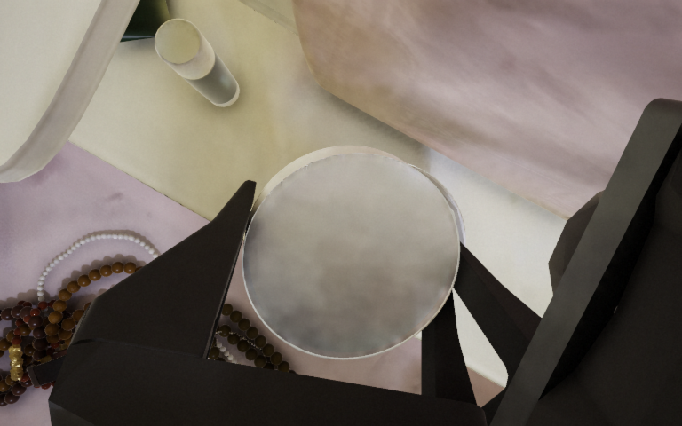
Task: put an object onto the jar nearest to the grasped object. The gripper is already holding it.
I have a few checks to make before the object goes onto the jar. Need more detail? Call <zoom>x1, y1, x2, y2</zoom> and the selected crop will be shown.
<zoom>100, 6, 520, 426</zoom>
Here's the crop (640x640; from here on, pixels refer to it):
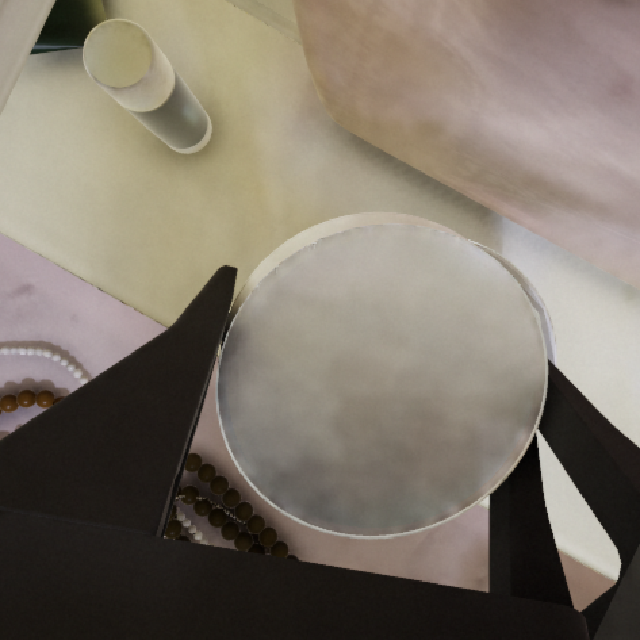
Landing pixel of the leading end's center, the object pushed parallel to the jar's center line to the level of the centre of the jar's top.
[369, 353]
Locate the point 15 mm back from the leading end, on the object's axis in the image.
[387, 390]
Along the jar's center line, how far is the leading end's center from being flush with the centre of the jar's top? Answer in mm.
Unclear from nearly end-on: about 11 to 30 mm. A look from the side would help.
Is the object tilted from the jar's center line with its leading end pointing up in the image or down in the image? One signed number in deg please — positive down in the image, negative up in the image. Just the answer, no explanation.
-13.7
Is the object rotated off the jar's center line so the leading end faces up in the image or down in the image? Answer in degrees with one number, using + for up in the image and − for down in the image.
13.7
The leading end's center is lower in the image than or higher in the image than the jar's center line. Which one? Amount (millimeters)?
higher, 2.6 mm
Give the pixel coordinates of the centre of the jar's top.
[440, 364]
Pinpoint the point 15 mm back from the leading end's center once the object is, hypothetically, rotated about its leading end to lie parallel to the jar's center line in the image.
[378, 371]
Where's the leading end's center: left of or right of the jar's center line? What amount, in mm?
left, 17.0 mm
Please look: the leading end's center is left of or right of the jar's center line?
left
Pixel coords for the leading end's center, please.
[374, 363]
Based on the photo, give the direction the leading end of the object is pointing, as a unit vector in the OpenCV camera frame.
[-0.15, -0.26, 0.95]
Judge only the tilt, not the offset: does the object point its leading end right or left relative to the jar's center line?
left
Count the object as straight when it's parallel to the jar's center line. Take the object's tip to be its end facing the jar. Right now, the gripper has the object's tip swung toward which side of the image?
Left
